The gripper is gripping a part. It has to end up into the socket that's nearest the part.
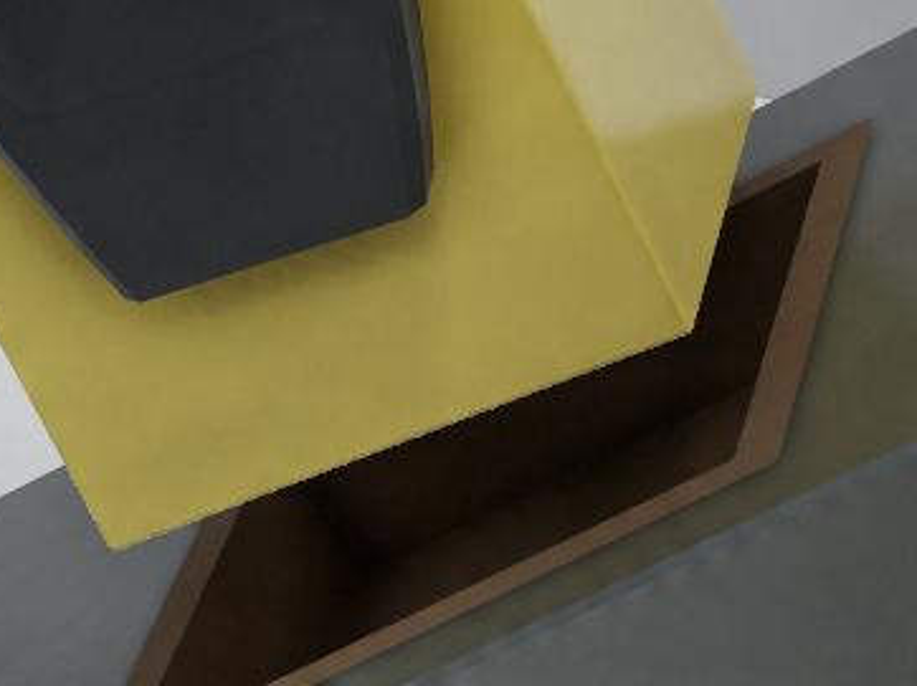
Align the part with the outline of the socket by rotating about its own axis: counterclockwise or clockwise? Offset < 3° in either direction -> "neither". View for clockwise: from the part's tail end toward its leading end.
neither

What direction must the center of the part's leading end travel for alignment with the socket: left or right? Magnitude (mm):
2.7 mm left

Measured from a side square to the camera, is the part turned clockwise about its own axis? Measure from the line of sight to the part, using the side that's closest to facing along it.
Yes

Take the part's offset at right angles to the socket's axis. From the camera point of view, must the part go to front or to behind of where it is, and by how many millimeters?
To front, 1.2 mm

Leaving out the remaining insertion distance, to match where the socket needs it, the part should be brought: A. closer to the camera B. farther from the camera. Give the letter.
A

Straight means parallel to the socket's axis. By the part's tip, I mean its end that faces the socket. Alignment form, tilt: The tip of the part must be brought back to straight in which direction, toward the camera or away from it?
The tip must be brought back 2° toward the camera.

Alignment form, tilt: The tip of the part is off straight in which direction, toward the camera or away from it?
The tip is off straight by 2° away from the camera.

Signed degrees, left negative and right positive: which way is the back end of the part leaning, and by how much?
+6°
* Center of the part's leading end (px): (446, 314)
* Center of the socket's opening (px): (485, 447)
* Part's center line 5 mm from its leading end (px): (412, 248)
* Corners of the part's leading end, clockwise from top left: (231, 297), (761, 88), (694, 333), (110, 554)
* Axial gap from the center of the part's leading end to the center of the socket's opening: 8.5 mm
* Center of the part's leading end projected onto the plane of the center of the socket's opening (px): (516, 419)
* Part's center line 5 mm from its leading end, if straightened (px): (404, 251)
